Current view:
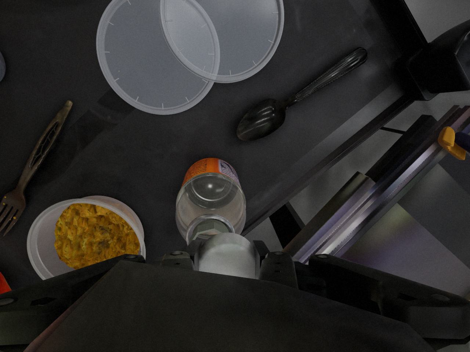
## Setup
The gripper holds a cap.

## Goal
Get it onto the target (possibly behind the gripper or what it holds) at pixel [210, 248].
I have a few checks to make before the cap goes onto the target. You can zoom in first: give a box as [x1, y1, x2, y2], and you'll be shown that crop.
[130, 180, 280, 330]
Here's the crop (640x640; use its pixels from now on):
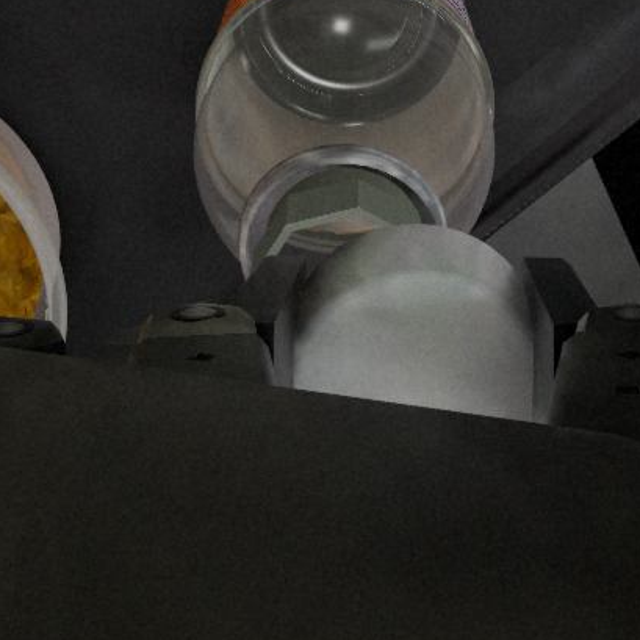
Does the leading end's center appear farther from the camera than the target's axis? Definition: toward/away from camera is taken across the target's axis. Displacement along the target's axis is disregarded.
No
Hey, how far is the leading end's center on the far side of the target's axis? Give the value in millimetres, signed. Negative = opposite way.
-2.2
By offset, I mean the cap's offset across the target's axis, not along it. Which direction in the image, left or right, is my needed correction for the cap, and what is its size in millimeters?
Left, 10.1 mm
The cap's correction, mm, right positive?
-10.1 mm
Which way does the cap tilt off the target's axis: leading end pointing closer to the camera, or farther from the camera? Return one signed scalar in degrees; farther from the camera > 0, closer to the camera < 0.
-0.2
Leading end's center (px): (413, 332)
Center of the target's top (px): (344, 292)
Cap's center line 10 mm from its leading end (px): (415, 375)
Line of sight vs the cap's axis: 33.0 degrees
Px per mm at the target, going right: 6.5
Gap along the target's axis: 15.4 mm
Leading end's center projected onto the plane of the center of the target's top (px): (409, 276)
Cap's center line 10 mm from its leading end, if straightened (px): (416, 375)
